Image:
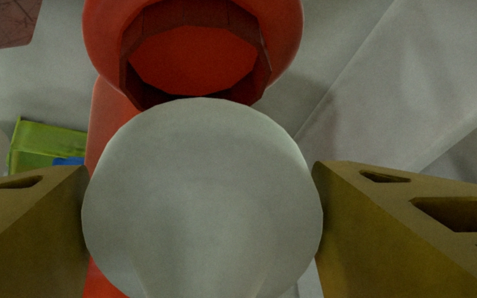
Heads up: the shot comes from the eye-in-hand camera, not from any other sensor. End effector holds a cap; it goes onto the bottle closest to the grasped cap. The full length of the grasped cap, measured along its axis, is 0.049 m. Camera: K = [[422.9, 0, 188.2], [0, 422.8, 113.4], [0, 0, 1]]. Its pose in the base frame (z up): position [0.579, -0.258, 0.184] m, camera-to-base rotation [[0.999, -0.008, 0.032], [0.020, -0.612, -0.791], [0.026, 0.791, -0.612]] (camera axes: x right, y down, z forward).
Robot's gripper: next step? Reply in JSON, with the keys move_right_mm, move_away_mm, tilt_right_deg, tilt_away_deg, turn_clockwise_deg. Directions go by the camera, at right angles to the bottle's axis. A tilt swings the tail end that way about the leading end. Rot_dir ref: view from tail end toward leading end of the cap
{"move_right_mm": -0.3, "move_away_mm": -1.9, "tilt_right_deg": 2, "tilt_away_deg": 27, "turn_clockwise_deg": 0}
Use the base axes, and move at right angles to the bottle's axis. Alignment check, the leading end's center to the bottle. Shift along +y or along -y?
+y
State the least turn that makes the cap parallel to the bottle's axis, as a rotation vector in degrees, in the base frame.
[27, 4, 0]
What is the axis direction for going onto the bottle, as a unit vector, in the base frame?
[0.00, 0.00, -1.00]
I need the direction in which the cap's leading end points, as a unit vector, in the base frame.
[0.07, -0.46, -0.89]
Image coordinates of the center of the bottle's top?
(194, 80)
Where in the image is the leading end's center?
(201, 192)
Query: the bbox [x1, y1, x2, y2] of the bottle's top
[118, 21, 270, 125]
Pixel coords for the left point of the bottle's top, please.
(118, 84)
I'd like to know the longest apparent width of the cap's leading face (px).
212
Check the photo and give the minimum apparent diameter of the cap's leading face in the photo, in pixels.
176
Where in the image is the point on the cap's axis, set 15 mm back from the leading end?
(200, 247)
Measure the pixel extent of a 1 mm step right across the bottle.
4.4
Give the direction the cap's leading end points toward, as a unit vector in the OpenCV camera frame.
[0.04, -0.42, 0.91]
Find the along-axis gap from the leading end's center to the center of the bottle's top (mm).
27.0
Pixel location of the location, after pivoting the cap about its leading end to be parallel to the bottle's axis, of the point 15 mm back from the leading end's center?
(205, 272)
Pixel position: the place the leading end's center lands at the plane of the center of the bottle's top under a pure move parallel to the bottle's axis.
(196, 86)
